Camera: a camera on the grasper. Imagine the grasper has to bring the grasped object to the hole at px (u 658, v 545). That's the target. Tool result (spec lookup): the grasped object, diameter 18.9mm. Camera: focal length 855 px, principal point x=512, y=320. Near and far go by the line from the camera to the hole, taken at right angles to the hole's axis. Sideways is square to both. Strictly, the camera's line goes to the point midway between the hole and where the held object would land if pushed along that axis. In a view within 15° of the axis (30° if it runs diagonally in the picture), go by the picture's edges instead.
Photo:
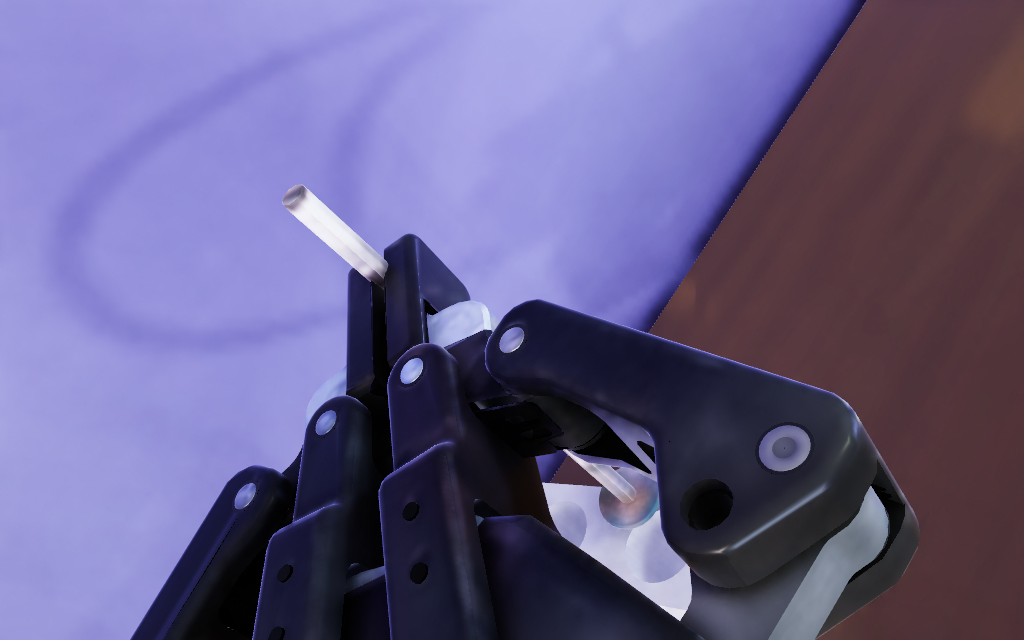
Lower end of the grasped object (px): x=631, y=497
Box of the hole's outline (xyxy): [625, 509, 693, 582]
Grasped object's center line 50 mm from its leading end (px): x=539, y=416
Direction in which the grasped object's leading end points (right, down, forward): [0.54, 0.53, 0.66]
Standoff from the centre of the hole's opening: 7.1 mm
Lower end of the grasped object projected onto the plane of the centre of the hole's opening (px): x=644, y=509

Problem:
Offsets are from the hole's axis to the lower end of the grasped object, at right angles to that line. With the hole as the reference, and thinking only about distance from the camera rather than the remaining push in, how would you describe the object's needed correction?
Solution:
Closer to the camera

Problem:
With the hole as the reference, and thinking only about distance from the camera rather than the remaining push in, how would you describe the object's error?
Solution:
Further from the camera than the target

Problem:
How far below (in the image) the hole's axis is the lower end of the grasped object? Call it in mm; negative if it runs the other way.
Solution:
-5.0

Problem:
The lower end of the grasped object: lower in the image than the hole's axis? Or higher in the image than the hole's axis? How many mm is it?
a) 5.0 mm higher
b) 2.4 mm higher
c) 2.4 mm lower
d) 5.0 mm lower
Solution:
a

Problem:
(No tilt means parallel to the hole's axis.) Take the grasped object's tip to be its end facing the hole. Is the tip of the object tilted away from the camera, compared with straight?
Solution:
Yes

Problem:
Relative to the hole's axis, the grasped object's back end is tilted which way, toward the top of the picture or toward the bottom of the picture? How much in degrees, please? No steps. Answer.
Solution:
0 degrees
